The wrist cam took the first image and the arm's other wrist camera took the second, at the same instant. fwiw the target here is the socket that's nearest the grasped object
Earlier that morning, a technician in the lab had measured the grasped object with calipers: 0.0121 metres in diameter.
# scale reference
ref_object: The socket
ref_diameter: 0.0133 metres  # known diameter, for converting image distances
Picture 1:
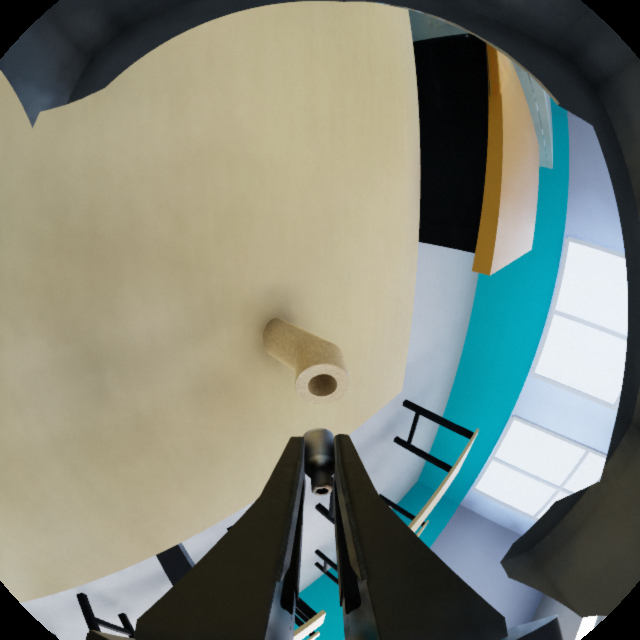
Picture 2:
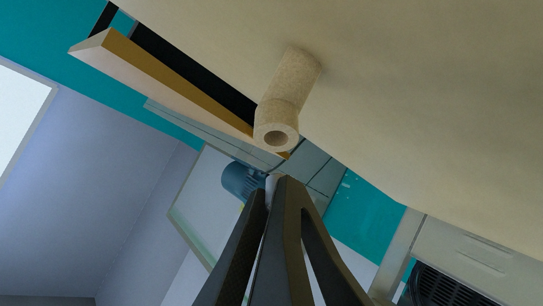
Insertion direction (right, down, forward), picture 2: [0.02, -0.81, 0.59]
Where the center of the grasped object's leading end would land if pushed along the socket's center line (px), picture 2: (279, 133)
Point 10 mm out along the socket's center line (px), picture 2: (275, 154)
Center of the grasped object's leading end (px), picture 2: (278, 178)
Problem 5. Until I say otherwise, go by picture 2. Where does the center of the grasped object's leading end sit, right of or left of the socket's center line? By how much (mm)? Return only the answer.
1.5 mm right
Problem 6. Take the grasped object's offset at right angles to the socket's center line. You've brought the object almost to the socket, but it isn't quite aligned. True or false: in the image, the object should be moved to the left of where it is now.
True
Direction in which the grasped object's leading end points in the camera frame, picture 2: [0.01, -0.81, 0.58]
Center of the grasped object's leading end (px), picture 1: (317, 437)
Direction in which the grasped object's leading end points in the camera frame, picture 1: [-0.07, -0.47, 0.88]
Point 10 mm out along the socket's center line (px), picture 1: (324, 401)
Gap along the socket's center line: 26.9 mm
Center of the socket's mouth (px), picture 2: (276, 138)
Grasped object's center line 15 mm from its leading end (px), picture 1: (320, 470)
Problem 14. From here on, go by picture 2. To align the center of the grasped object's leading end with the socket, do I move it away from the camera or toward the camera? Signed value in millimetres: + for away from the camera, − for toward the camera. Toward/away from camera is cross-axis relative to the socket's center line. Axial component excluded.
4.1
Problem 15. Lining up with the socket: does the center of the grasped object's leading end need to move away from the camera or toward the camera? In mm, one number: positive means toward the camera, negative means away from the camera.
-4.1
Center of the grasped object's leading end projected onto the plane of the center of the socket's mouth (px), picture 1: (314, 389)
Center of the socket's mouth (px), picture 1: (322, 385)
